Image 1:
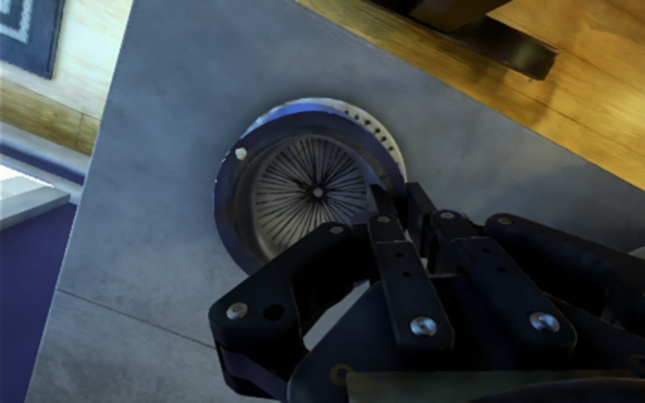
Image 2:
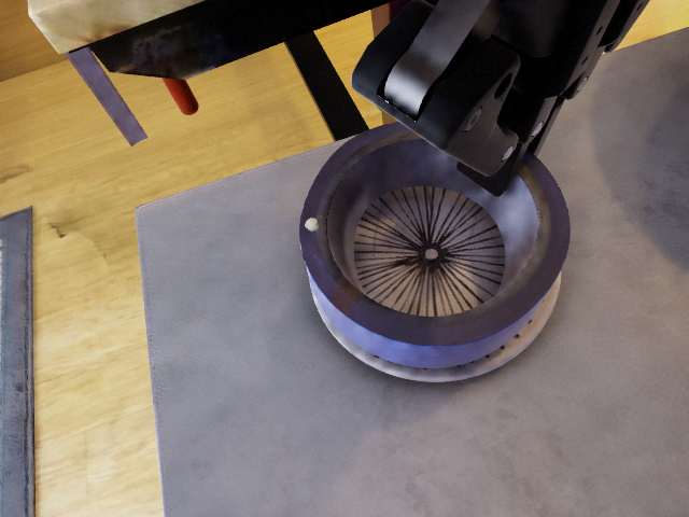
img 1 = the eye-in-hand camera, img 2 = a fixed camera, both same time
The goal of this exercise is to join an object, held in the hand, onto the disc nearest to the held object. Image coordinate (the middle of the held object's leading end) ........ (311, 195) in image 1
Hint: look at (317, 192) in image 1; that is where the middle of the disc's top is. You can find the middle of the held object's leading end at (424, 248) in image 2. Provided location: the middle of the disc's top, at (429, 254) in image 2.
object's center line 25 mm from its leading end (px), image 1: (308, 211)
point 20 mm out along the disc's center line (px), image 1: (316, 202)
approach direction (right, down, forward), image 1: [0.00, -0.30, 0.95]
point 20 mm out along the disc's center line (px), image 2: (430, 229)
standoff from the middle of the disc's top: 8.4 mm
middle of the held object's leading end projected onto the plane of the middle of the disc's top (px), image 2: (424, 258)
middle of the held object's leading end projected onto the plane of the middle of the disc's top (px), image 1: (312, 191)

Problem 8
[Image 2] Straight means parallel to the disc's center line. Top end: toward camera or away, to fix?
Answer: away

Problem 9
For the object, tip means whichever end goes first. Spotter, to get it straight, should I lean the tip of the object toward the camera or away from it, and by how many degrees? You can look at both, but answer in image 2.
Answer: Toward the camera, 2.1°

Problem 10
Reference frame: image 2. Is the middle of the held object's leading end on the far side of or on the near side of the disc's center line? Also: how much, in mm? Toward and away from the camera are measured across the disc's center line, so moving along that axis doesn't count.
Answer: near side, 1.7 mm

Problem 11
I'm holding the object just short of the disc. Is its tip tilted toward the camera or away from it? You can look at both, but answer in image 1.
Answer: Toward the camera.

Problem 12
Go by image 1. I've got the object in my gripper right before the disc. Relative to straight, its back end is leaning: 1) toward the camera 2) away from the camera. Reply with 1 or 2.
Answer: 2
